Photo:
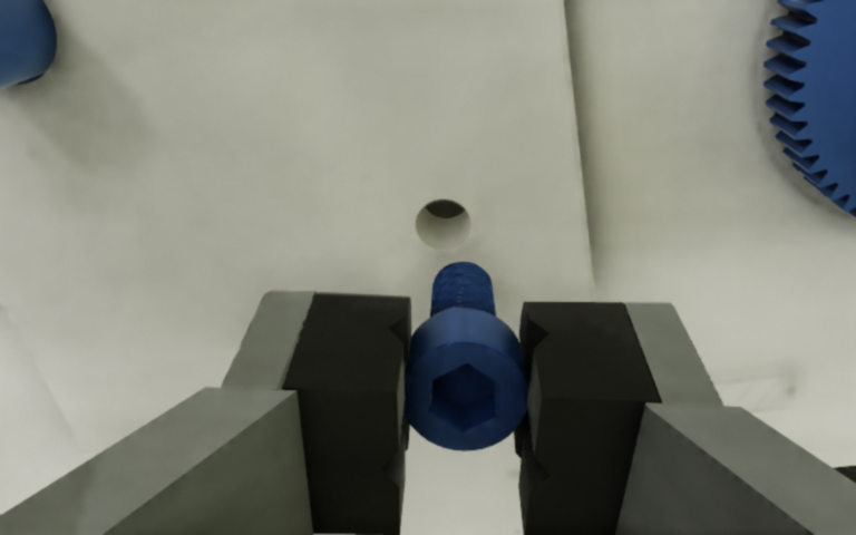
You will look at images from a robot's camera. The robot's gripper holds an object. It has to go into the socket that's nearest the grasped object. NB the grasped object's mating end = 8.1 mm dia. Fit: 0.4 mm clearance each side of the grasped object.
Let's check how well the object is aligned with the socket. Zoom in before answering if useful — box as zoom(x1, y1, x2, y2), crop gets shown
zoom(350, 120, 700, 470)
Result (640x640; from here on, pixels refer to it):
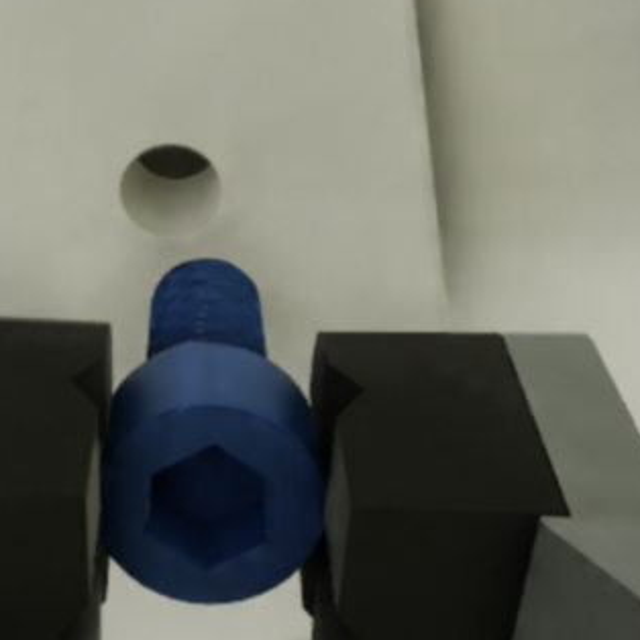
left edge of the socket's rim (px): [120, 190]
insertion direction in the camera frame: [0.05, -0.46, 0.89]
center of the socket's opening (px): [170, 192]
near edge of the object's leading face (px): [208, 253]
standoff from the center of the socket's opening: 21.0 mm
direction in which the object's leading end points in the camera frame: [0.04, -0.36, 0.93]
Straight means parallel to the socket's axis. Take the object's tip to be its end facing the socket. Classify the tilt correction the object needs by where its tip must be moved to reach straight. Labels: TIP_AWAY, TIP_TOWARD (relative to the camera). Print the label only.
TIP_TOWARD
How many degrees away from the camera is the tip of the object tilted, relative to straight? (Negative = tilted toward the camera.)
6°
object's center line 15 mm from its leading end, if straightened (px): [203, 419]
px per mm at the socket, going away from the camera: 10.2
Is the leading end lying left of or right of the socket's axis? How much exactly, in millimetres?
right, 3.3 mm
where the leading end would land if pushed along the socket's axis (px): [207, 191]
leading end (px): [205, 305]
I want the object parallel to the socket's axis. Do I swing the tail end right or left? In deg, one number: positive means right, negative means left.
-1
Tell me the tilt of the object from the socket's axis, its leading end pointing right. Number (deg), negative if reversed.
-1
